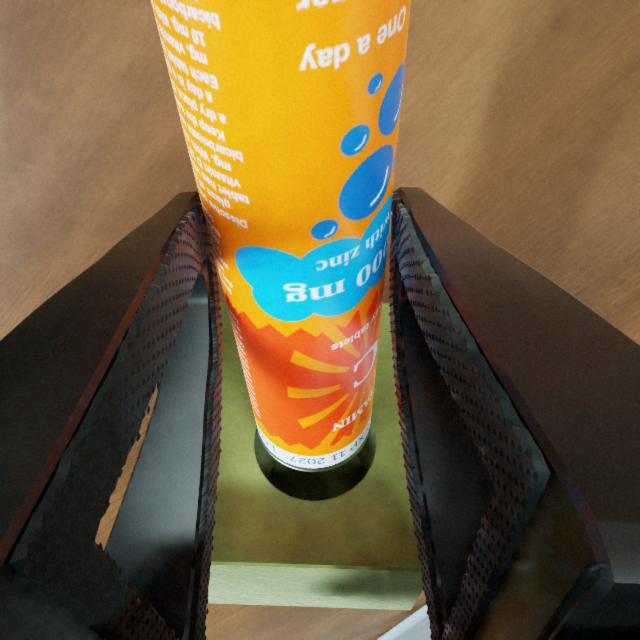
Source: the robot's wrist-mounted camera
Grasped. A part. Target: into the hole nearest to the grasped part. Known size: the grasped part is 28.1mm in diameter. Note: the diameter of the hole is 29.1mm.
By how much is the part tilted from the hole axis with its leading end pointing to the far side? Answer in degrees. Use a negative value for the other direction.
-1
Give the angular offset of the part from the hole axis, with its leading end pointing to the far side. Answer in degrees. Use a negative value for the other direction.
-1
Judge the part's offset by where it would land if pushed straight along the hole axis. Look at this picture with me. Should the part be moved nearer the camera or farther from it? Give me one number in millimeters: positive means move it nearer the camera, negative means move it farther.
+6 mm
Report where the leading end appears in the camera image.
(313, 417)
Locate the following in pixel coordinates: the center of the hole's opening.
(315, 440)
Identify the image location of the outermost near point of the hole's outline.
(319, 500)
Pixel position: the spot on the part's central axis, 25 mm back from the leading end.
(309, 364)
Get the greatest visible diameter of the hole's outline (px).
122
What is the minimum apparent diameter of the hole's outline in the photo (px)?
114
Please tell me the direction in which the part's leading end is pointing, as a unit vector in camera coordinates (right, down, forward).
[0.03, 0.57, 0.82]
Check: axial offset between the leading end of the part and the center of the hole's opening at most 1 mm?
Yes
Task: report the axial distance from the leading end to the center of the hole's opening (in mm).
1
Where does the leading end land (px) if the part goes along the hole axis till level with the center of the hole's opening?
(314, 418)
